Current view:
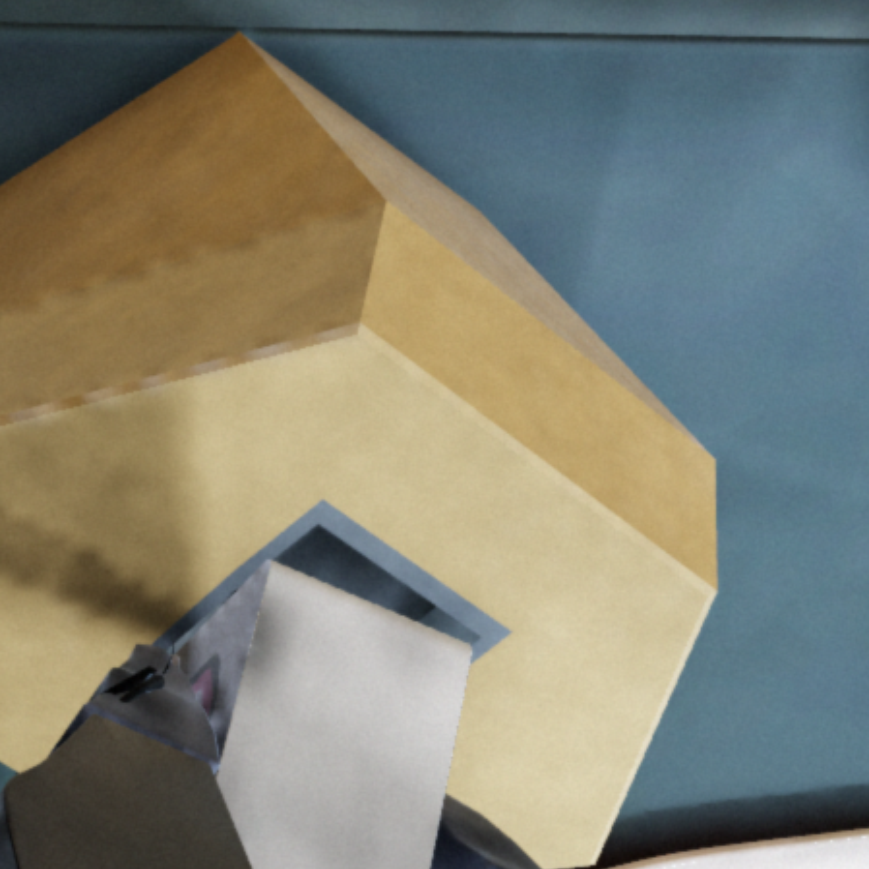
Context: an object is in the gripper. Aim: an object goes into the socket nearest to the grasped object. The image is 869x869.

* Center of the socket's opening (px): (290, 669)
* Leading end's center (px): (294, 666)
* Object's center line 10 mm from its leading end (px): (272, 754)
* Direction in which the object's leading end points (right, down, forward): [0.23, -0.87, 0.44]
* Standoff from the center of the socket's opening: 13.4 mm
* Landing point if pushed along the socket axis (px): (313, 576)

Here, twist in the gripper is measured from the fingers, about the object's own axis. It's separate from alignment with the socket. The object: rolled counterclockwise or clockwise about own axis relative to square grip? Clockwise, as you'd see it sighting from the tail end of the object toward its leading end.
Counterclockwise

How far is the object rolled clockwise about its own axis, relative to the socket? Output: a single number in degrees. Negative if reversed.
-10

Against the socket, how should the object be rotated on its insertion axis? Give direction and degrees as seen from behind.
Clockwise 10°

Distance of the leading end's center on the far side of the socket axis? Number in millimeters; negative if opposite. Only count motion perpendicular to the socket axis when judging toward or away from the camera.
-14.8

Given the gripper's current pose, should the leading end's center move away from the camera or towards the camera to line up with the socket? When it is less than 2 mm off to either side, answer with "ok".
Away

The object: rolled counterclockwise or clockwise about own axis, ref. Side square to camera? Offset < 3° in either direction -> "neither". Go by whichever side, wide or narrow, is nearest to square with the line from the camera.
Clockwise

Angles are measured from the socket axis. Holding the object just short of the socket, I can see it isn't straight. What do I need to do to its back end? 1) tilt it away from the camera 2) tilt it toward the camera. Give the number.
2

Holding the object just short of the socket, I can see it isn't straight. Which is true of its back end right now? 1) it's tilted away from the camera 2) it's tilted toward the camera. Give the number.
1
